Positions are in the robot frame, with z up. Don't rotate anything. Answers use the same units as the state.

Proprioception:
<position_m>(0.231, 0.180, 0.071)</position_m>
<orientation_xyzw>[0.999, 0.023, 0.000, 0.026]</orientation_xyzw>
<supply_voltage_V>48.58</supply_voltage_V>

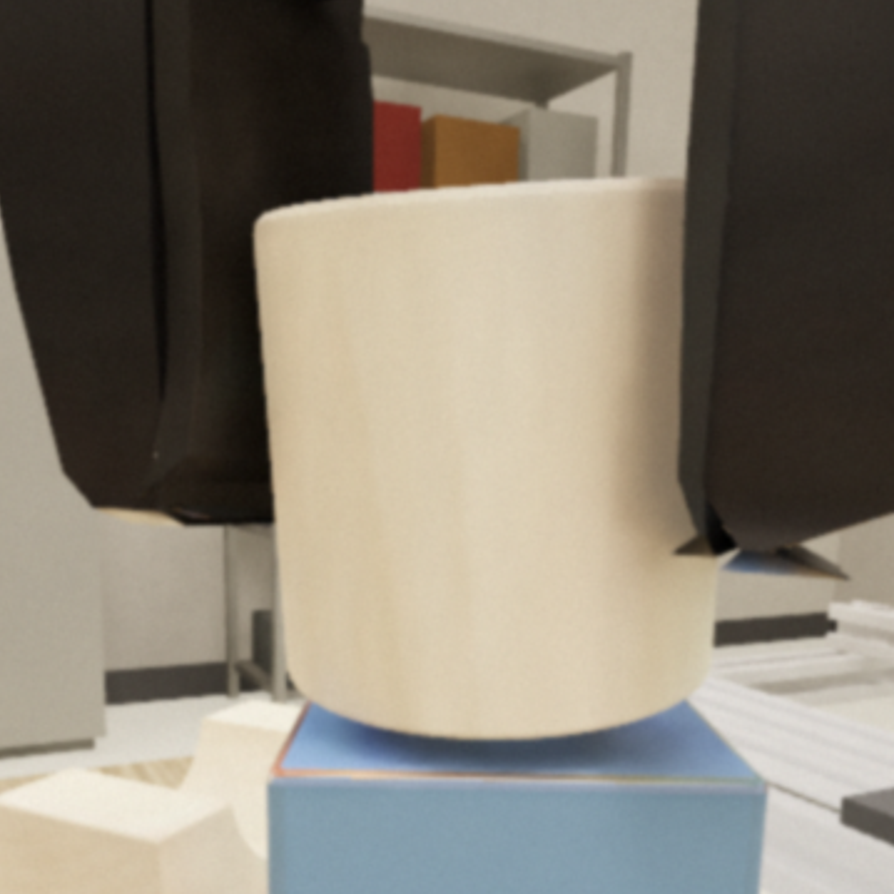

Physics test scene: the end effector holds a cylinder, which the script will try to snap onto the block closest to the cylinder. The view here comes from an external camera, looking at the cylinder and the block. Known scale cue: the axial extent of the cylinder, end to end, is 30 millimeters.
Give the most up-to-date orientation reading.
[0.999, 0.023, 0.000, 0.026]
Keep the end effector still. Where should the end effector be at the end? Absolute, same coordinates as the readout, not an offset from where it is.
(0.231, 0.180, 0.071)
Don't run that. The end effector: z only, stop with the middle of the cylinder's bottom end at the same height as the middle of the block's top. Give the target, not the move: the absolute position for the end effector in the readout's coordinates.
(0.231, 0.180, 0.067)
